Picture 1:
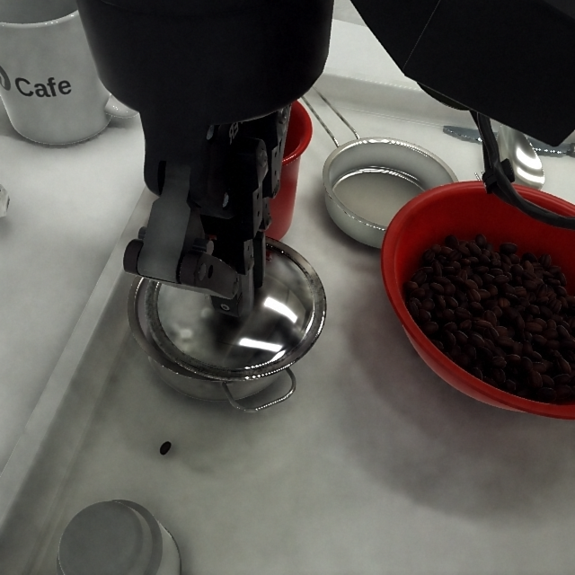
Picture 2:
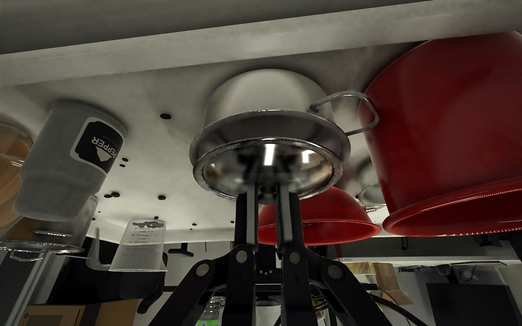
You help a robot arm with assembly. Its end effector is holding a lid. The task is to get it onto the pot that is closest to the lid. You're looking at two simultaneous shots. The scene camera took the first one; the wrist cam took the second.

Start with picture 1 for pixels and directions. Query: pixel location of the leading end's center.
(236, 300)
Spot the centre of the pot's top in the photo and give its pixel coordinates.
(220, 299)
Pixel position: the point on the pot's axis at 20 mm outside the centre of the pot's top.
(220, 276)
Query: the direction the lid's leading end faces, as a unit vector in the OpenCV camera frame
[-0.10, 0.60, 0.80]
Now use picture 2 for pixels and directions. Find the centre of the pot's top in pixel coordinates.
(269, 165)
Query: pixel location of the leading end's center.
(267, 177)
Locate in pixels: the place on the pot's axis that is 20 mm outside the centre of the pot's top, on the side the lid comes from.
(270, 194)
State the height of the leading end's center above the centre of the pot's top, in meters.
0.0042 m
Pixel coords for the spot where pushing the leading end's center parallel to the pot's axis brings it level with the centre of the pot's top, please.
(267, 171)
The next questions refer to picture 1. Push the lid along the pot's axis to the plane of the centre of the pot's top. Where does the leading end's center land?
(236, 305)
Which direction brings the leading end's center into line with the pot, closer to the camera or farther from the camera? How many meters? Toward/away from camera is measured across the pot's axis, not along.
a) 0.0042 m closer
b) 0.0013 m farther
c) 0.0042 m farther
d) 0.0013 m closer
c
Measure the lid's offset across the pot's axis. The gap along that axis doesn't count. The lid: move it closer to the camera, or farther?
Farther
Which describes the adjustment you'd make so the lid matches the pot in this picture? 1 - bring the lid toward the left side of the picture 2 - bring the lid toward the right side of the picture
1
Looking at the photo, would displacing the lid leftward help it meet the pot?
Yes
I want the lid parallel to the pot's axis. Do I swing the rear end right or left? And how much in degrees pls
0°
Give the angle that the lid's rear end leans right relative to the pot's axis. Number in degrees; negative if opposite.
0
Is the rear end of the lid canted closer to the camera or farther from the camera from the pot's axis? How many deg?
0°
